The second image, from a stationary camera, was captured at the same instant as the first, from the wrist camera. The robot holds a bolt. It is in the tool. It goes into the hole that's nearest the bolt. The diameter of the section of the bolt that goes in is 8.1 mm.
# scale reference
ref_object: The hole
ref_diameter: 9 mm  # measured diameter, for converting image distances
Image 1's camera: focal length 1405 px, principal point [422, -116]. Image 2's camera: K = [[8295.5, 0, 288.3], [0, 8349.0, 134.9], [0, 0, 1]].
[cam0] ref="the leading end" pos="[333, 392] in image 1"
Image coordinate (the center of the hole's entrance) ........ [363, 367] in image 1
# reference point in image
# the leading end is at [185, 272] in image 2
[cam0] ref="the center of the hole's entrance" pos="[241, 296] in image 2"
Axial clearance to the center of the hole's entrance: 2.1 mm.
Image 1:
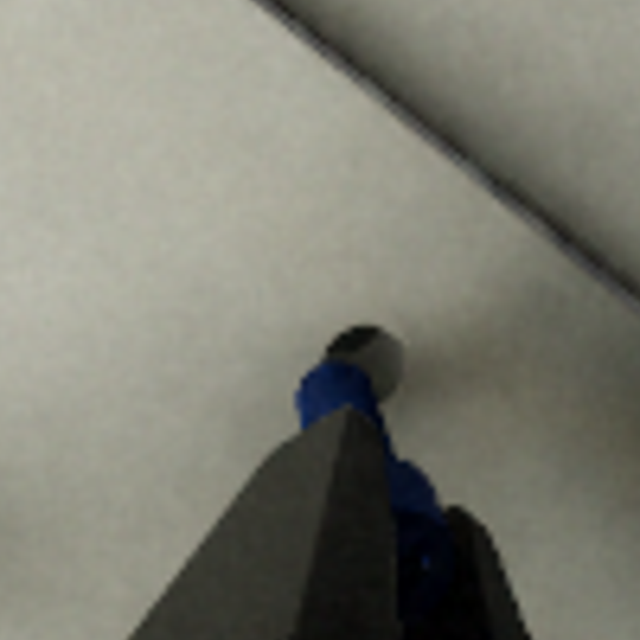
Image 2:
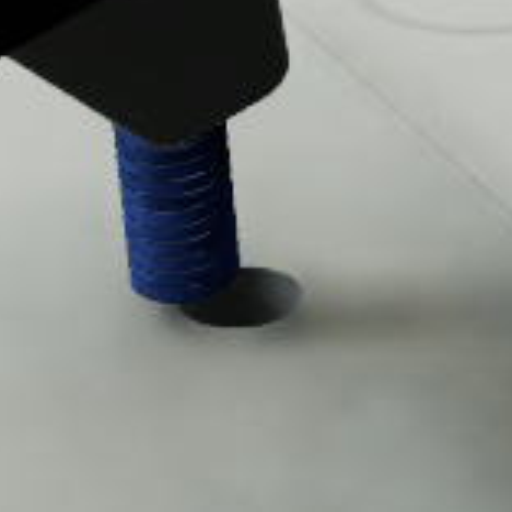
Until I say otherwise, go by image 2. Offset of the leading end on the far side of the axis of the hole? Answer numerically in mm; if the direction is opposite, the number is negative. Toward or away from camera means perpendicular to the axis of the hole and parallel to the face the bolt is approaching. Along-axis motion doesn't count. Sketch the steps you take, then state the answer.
Image 2: leading end at [185, 272], hole at [241, 296]
Image 1: leading end at [333, 392], hole at [363, 367]
Let g be the gap along the axis, d the offset away from image 2's camera, and s the offset to the right in image 2
s ≈ -3.9 mm
In image 2 it looks 2.0 mm out along the axis: 0.88 g + 0.47 d = 2.0
In image 1 it looks 1.1 mm out along the axis: 0.43 g - 0.89 d - 0.12 s = 1.1
Solving: g = 2.1 mm, d = 0.3 mm
So: +0.3
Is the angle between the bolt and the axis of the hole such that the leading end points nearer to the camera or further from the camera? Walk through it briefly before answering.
If it were straight, the bolt would be seen about 62° from end-on
It's seen about 56° from end-on
Its rear end leans 62 - 56 = 6° nearer to the camera, so its leading end points further from the camera
So: further
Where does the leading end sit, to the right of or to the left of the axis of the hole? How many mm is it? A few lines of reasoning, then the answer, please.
Leading end at [185, 272], hole at [241, 296]
Gap along the axis ≈ 2.1 mm
Pushed straight in, it lands at [187, 298]
Its miss has a component of 54.5 px to the left
Scale that way ≈ 13.95 px/mm
Offset = 54.5 / 13.95 = 3.9 mm
So: left, 3.9 mm
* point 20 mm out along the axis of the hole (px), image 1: [397, 459]
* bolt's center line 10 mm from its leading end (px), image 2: [172, 155]
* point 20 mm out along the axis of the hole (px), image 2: [223, 44]
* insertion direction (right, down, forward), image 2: [0.06, 0.89, 0.45]
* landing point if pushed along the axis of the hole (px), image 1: [330, 383]
